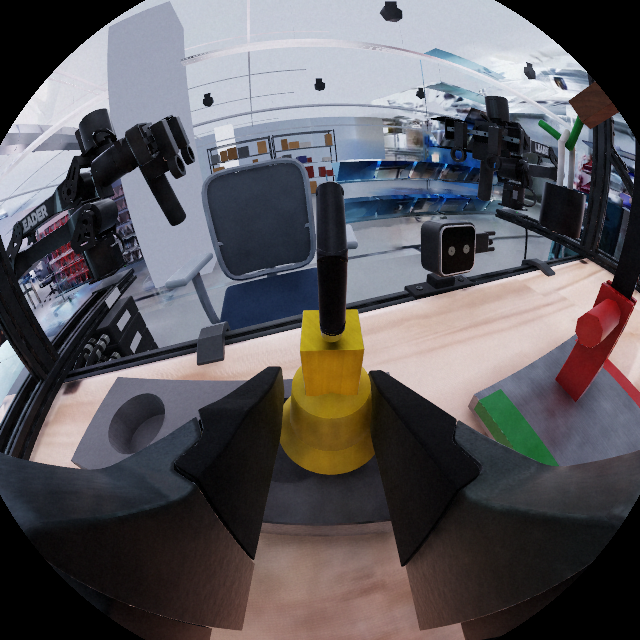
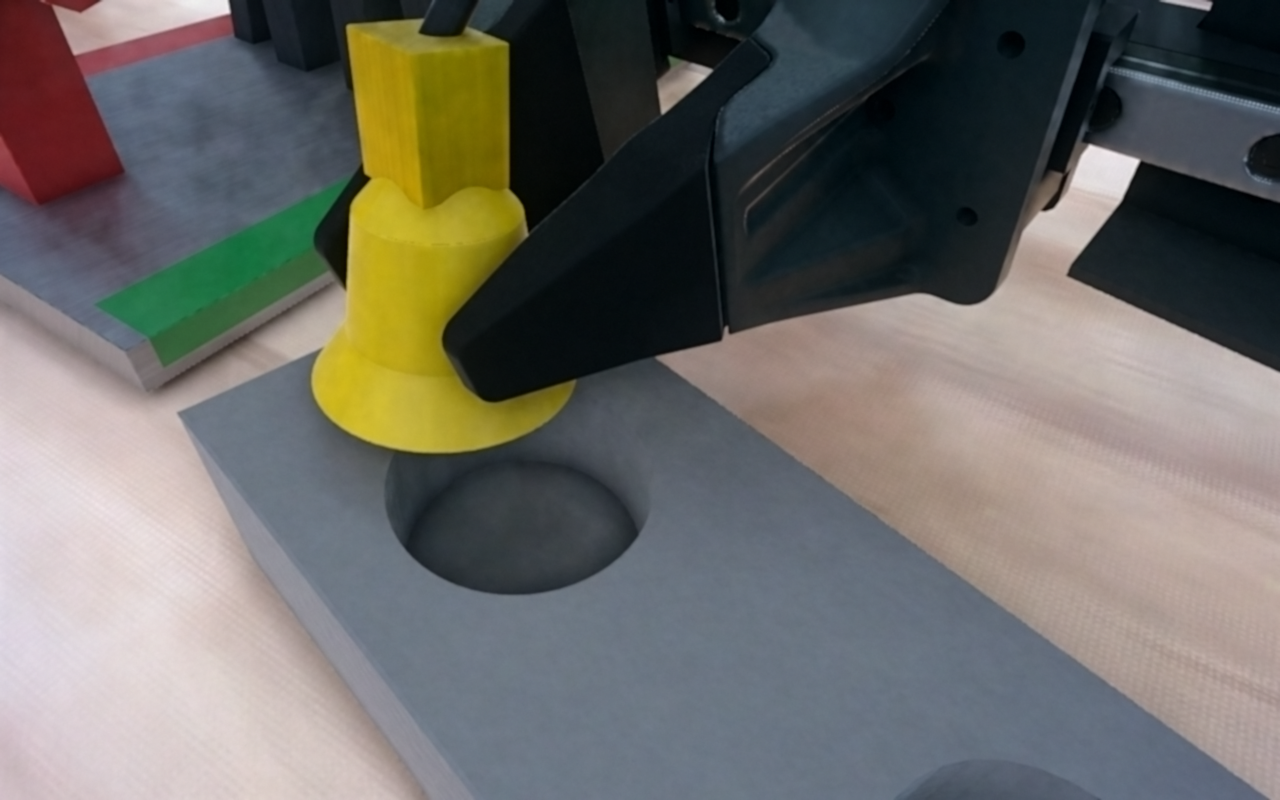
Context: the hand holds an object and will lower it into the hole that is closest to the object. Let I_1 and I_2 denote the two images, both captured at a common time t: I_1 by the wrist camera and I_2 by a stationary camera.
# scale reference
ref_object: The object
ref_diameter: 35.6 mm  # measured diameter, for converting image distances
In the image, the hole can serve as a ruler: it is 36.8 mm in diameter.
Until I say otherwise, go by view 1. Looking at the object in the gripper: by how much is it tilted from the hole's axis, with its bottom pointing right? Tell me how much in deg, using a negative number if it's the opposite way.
-3

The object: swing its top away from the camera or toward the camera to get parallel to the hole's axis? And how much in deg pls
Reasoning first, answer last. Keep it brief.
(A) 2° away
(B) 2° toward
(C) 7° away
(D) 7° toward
Bottom at [331, 423]
50 mm back along its center line: [331, 299]
If it were straight, that would be at [311, 286]
The difference has a component of 15.7 px toward the camera
At about 2.73 px/mm, that's 15.7 / 2.73 = 5.8 mm
Its top leans asin(5.8 / 50) = 7° that way, so its bottom points away from the camera
Answer: C

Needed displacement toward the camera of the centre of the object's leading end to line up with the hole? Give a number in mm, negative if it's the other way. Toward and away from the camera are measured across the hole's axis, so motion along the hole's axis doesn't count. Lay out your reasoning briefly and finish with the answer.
View 1: bottom at [331, 423], hole at [288, 436]
View 2: bottom at [449, 367], hole at [522, 476]
Let g be the gap along the axis, d the offset away from view 1's camera, and s the offset to the right in view 1
s ≈ 15.5 mm
In view 1 it looks -1.6 mm out along the axis: 0.52 g + 0.85 d - 0.14 s = -1.6
In view 2 it looks 15.7 mm out along the axis: 0.63 g - 0.63 d + 0.46 s = 15.7
Solving: g = 8.9 mm, d = -4.7 mm
Answer: -4.7
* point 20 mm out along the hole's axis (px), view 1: [275, 405]
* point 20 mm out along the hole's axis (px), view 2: [519, 371]
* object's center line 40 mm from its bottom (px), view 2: [430, 64]
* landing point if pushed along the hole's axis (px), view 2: [454, 410]
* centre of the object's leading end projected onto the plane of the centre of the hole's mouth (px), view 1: [332, 435]

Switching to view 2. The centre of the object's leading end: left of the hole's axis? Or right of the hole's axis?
left

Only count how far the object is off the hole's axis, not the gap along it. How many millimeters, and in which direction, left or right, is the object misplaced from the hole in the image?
8.8 mm, left
